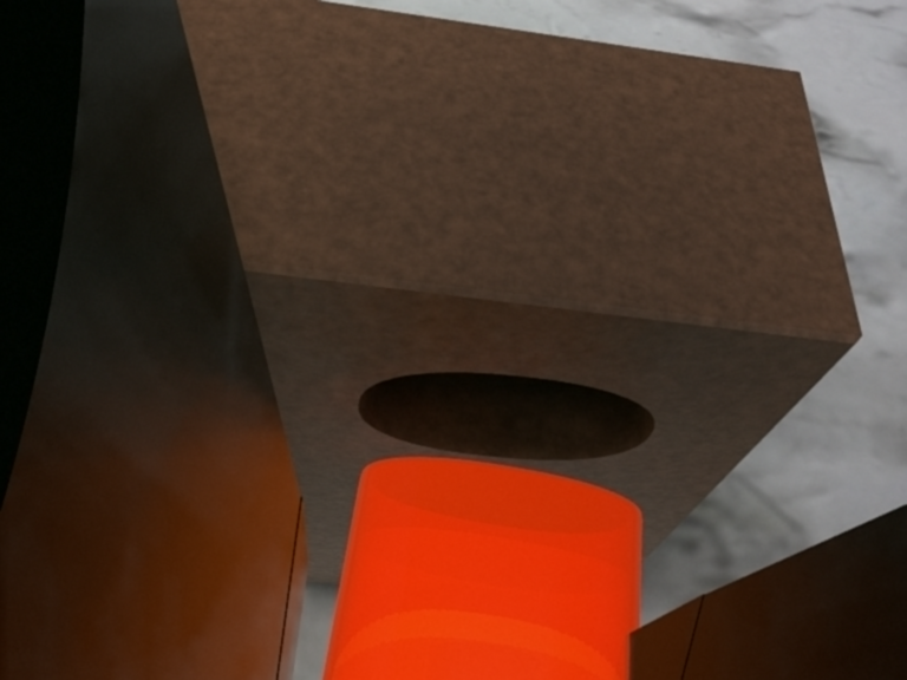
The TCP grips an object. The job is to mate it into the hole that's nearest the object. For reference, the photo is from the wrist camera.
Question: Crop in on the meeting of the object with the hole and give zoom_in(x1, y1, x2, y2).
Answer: zoom_in(240, 180, 740, 680)
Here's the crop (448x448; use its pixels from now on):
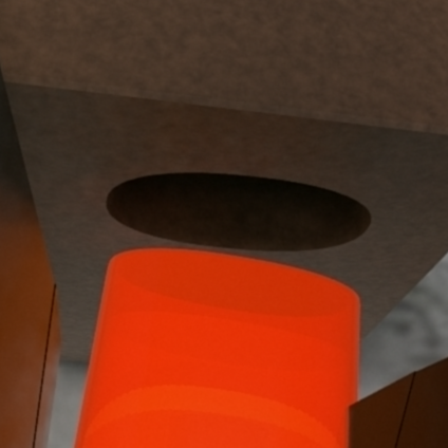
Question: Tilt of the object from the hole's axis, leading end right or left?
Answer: right
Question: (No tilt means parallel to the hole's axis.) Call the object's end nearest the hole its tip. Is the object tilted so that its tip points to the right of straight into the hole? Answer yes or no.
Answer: yes
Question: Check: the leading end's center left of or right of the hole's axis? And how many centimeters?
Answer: left, 0.04 cm
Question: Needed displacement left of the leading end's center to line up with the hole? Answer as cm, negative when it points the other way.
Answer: -0.04
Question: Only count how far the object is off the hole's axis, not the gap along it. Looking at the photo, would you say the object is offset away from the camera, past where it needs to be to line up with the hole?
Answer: Yes
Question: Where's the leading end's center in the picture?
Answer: [233, 284]
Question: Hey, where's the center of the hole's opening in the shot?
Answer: [238, 215]
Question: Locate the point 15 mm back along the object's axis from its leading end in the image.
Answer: [217, 433]
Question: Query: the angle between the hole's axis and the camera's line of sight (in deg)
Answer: 62.3°
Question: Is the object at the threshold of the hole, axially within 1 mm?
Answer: no
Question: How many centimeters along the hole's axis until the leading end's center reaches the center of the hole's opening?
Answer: 0.65 cm
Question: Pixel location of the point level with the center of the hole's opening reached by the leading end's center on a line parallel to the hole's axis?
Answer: [234, 228]
